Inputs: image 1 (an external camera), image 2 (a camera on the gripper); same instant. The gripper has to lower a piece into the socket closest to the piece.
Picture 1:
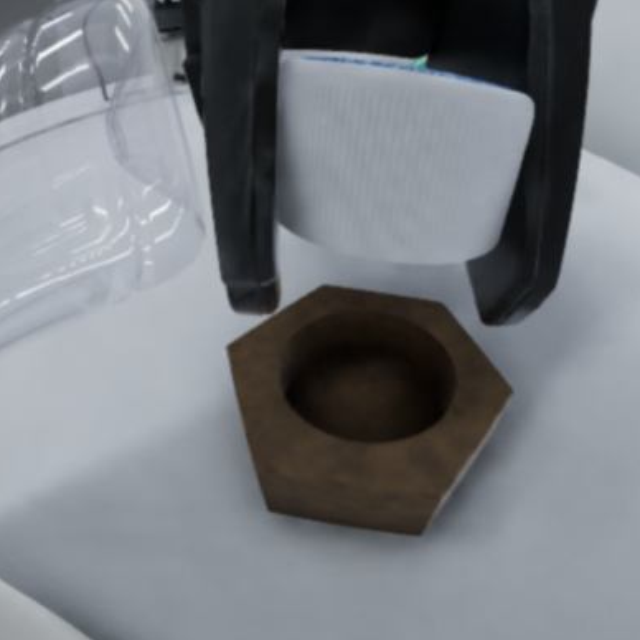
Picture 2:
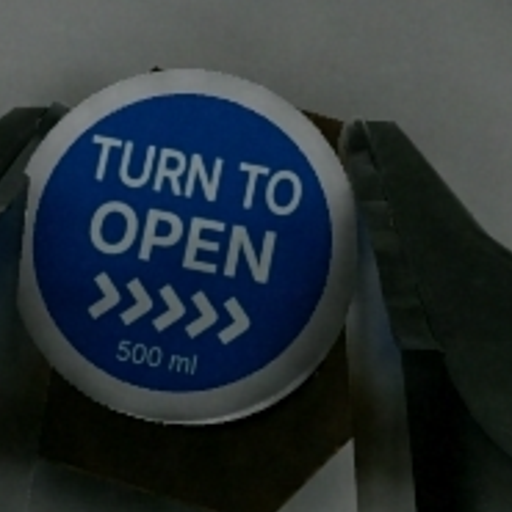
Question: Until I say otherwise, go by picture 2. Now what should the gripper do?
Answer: It's lined up and straight, so guide it straight in.
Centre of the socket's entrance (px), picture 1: (368, 366)
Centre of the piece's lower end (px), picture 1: (387, 207)
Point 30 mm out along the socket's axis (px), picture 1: (388, 204)
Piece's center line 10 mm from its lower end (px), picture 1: (398, 133)
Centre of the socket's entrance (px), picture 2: (205, 288)
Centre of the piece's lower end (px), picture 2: (196, 261)
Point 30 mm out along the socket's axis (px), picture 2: (195, 255)
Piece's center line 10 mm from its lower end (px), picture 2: (188, 249)
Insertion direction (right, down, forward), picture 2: [-0.01, 0.26, 0.96]
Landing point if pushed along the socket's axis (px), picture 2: (206, 291)
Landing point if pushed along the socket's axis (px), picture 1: (367, 365)
